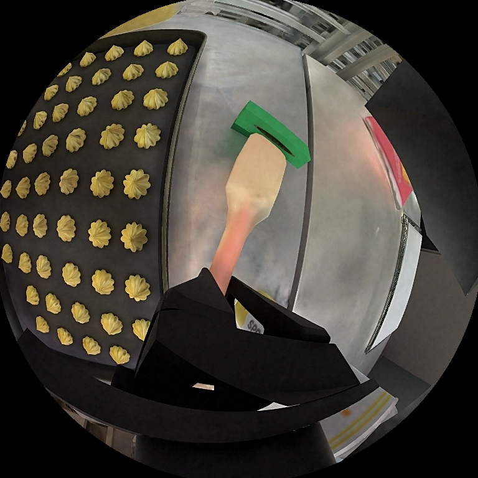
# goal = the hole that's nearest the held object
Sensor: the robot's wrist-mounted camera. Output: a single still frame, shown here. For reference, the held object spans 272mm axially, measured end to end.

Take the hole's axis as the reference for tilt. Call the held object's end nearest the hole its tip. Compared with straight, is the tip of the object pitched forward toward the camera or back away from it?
The tip is pitched forward toward the camera.

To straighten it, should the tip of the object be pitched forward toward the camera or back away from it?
The tip should be pitched back away from the camera.

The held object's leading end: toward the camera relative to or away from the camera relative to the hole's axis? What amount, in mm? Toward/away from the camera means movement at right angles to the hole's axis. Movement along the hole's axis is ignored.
2 mm away
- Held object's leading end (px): [271, 143]
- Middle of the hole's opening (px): [275, 140]
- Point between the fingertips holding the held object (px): [215, 279]
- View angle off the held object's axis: 36°
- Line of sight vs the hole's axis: 29°
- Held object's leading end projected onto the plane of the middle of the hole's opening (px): [272, 141]
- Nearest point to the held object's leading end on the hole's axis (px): [275, 142]
